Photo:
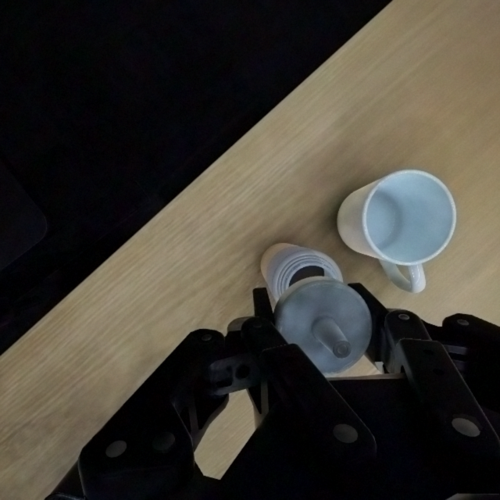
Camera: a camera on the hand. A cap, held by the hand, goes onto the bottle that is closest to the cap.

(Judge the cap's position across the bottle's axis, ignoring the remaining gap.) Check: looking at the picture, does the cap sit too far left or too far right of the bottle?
Too far left
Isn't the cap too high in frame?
No
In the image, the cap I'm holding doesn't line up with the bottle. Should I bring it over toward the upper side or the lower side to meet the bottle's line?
upper
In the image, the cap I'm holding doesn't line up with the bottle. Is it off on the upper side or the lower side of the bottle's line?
lower
